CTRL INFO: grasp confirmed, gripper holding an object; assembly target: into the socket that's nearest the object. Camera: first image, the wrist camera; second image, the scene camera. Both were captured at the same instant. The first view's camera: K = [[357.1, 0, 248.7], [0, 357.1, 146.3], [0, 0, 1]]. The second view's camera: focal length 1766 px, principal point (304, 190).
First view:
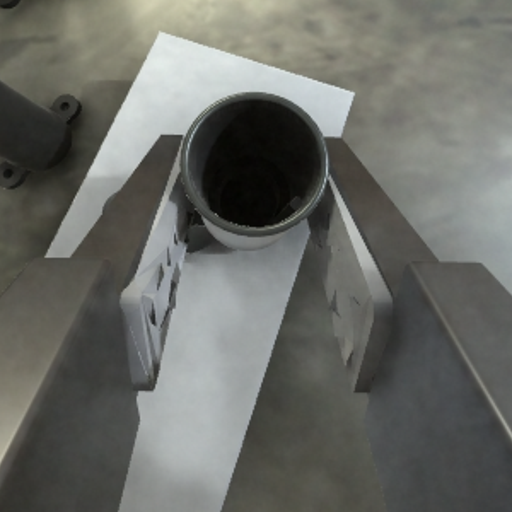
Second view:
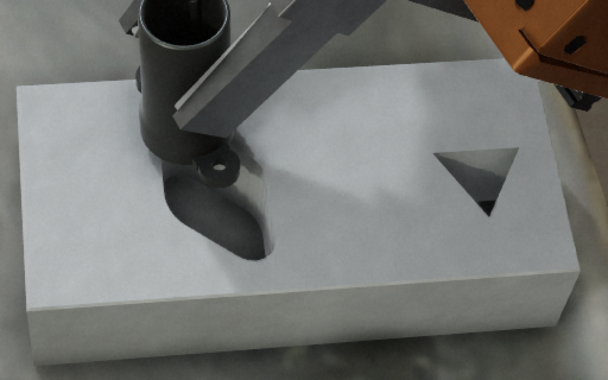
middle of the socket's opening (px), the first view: (183, 204)
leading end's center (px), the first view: (247, 203)
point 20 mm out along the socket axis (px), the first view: (163, 193)
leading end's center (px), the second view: (187, 125)
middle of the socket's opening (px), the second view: (216, 189)
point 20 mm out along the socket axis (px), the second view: (219, 147)
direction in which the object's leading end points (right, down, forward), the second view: [-0.04, 0.55, 0.83]
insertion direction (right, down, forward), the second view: [-0.08, 0.50, 0.86]
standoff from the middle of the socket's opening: 4 mm
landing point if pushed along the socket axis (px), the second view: (187, 134)
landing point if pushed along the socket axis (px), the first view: (248, 205)

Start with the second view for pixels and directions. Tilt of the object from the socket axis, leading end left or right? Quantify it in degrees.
right, 2 degrees

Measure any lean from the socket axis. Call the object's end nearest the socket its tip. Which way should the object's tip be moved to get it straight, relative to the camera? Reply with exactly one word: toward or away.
away

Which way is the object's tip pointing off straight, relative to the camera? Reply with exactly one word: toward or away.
toward

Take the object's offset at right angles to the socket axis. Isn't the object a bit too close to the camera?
No

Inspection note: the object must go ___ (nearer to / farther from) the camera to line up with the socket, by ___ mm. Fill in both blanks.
Nearer to, 16 mm

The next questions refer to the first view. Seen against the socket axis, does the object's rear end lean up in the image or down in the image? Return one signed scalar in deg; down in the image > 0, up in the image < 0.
0
